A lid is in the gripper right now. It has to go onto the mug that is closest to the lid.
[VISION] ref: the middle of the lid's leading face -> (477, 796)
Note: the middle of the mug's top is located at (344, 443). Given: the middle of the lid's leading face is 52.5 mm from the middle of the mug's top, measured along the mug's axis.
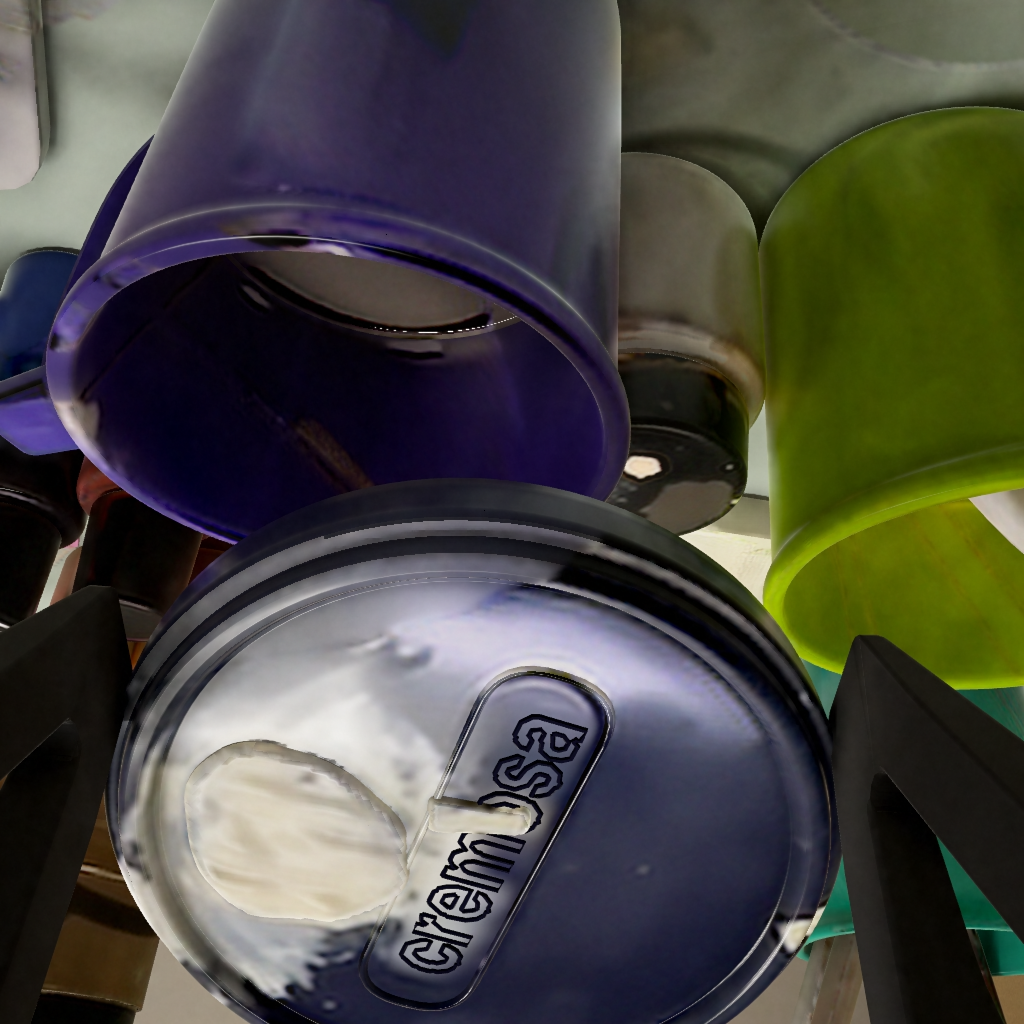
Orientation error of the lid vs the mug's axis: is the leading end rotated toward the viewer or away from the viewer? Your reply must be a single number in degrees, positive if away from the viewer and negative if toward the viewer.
+32
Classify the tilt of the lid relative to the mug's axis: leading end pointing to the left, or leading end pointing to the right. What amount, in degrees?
Right, 2°
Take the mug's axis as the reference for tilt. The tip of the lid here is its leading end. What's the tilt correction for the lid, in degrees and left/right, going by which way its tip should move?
2° left
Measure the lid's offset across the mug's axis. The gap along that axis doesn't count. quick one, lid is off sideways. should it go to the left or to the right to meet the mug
to the left
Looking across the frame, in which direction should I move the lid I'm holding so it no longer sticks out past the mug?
To the left.
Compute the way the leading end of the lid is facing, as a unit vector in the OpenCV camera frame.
[0.01, -0.45, 0.89]
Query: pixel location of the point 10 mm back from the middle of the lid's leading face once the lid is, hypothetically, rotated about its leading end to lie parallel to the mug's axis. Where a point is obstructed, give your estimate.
(471, 878)
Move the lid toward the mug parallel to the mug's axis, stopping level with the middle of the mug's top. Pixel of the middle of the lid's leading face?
(502, 454)
